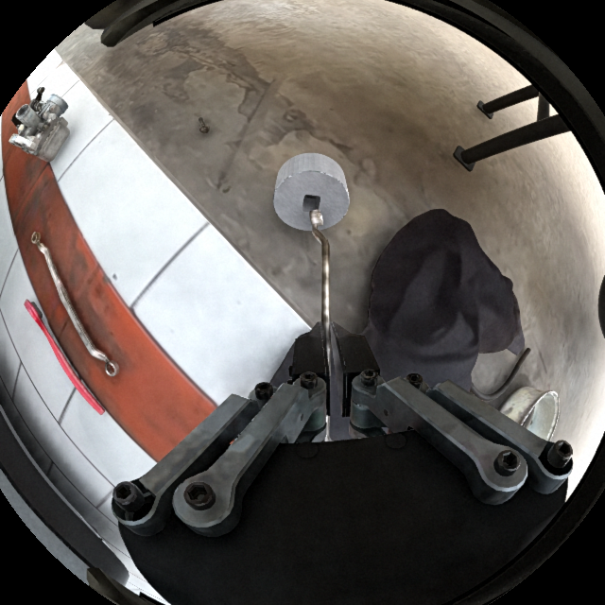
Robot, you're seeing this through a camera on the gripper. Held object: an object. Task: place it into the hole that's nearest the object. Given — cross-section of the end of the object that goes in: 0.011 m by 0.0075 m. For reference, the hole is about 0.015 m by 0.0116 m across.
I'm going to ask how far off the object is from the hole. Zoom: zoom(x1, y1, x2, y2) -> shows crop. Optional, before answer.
zoom(270, 150, 370, 250)
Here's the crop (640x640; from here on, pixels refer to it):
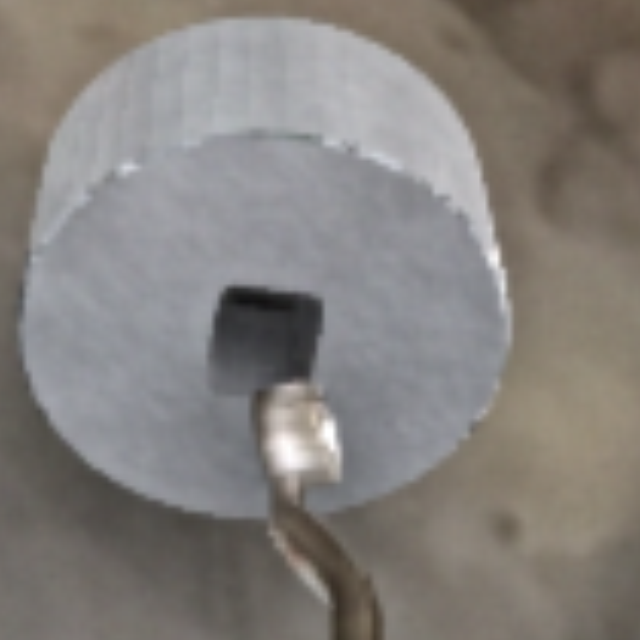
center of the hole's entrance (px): [263, 345]
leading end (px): [292, 392]
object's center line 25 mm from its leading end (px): [296, 602]
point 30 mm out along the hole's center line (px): [264, 534]
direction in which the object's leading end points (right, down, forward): [0.01, -0.97, 0.25]
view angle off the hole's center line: 37°
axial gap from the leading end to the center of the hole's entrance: 9 mm
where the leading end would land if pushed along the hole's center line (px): [290, 343]
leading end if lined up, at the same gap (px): [263, 394]
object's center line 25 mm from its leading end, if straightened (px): [296, 559]

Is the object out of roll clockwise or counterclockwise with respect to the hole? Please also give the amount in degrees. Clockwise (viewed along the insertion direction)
counterclockwise, 23°

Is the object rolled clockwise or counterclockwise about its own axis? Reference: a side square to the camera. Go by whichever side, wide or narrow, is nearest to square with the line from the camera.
counterclockwise

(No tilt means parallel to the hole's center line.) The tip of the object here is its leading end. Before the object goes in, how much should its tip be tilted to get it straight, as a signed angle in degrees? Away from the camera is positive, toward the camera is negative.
+16°

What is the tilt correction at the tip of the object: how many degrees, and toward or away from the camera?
16° away from the camera

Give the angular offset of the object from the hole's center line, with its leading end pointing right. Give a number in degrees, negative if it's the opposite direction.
0

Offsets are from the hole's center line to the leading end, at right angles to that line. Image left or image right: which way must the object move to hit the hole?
Image left

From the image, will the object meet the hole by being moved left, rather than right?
Yes
